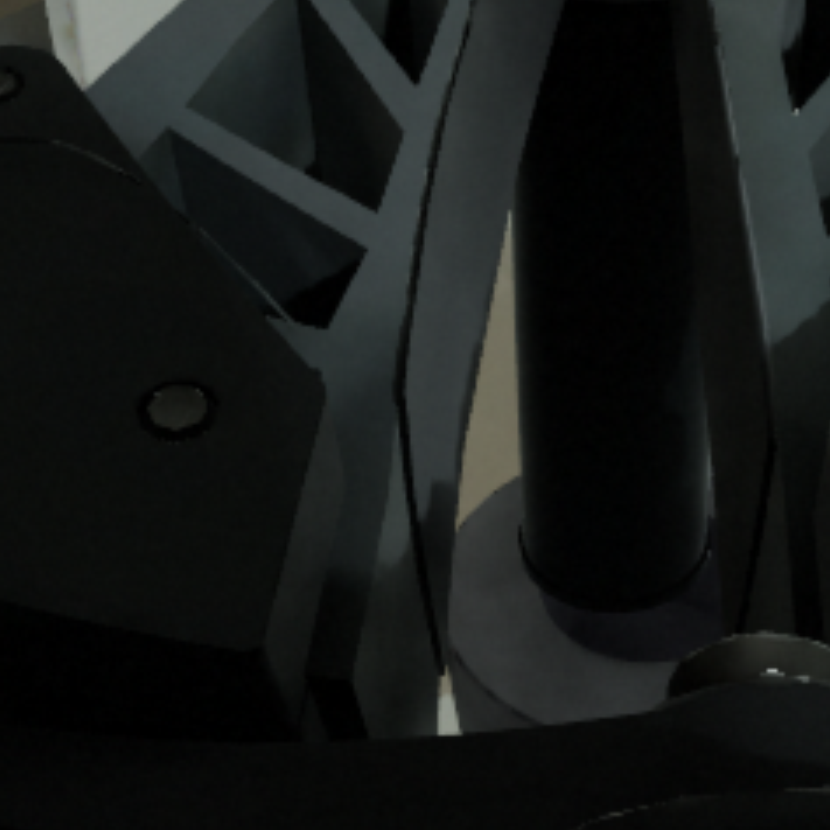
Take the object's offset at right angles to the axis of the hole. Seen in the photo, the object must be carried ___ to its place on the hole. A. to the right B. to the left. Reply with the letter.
A
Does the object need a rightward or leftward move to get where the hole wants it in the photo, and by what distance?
Rightward, 4.4 mm
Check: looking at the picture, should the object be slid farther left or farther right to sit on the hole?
Farther right
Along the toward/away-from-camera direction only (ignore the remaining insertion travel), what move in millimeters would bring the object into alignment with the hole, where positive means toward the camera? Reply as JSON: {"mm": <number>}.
{"mm": -2.6}
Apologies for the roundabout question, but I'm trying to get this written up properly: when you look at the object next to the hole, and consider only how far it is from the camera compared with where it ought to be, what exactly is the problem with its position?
It's too close to the camera
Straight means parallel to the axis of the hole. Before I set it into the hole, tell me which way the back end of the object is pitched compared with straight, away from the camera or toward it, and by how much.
Away from the camera by 2.4°
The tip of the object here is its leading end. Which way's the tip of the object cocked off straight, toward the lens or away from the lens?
Toward
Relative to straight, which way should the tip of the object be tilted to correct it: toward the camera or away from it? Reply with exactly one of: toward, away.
away
